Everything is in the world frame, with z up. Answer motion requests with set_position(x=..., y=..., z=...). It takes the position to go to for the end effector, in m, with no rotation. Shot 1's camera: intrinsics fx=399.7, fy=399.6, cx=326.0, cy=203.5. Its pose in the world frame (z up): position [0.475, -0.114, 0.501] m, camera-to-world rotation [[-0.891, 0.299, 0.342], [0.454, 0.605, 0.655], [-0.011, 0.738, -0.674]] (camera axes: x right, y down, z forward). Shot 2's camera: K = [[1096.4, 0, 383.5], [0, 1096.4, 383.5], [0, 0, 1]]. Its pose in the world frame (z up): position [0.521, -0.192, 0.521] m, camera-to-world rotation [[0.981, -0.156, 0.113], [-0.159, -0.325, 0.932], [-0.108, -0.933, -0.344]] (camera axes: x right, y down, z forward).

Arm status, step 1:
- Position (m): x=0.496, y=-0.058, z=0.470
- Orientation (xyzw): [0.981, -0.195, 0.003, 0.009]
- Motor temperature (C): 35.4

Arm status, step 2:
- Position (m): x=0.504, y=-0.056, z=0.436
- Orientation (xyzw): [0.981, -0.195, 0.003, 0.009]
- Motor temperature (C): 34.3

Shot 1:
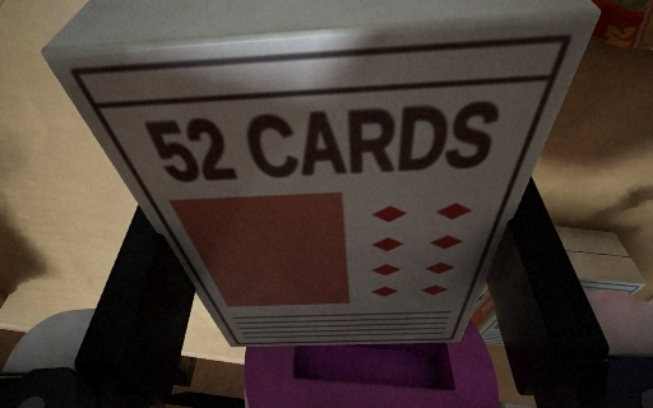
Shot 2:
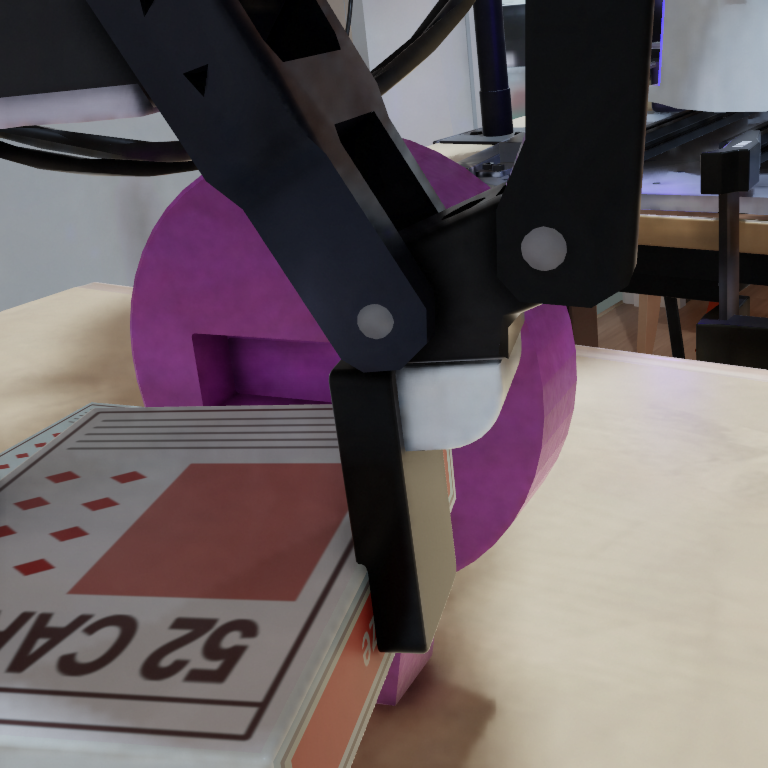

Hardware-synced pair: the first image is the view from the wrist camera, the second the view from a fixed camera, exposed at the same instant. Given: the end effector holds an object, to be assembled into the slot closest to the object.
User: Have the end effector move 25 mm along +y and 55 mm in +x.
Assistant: set_position(x=0.559, y=-0.031, z=0.436)
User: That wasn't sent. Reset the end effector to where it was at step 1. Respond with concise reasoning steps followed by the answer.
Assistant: Now at x=0.504, y=-0.056, z=0.436
Move by x=-0.008, y=-0.002, z=0.034
x: 0.504 - 0.008 = 0.496
y: -0.056 - 0.002 = -0.058
z: 0.436 + 0.034 = 0.470
Answer: set_position(x=0.496, y=-0.058, z=0.470)
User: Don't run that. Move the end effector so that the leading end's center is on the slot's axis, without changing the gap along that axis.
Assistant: set_position(x=0.484, y=-0.042, z=0.425)
